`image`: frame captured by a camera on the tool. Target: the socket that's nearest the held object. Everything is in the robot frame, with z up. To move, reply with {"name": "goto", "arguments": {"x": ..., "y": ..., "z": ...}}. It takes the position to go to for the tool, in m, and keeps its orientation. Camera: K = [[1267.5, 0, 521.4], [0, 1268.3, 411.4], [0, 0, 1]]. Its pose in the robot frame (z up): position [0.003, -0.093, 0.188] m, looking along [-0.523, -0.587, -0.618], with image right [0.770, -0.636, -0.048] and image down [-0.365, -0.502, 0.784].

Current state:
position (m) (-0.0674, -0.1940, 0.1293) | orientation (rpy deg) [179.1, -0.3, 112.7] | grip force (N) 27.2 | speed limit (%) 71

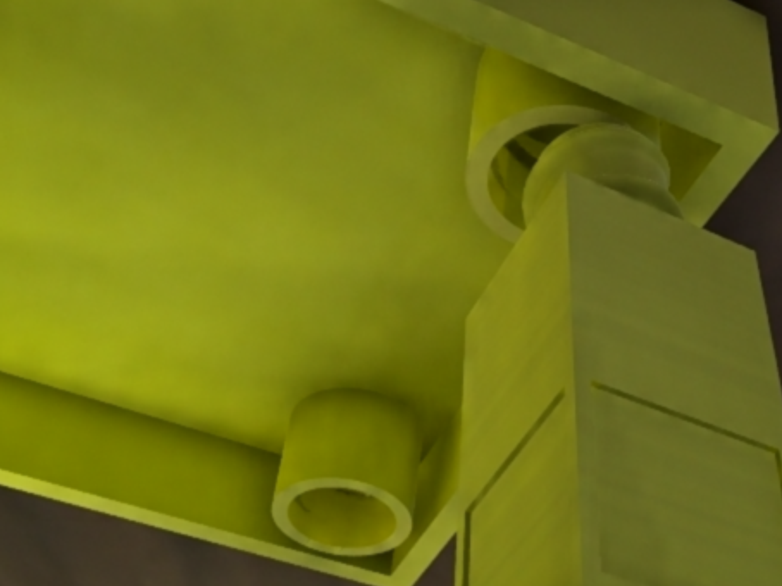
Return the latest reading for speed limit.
71%
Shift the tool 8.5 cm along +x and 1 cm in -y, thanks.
{"name": "goto", "arguments": {"x": 0.0176, "y": -0.2040, "z": 0.1293}}
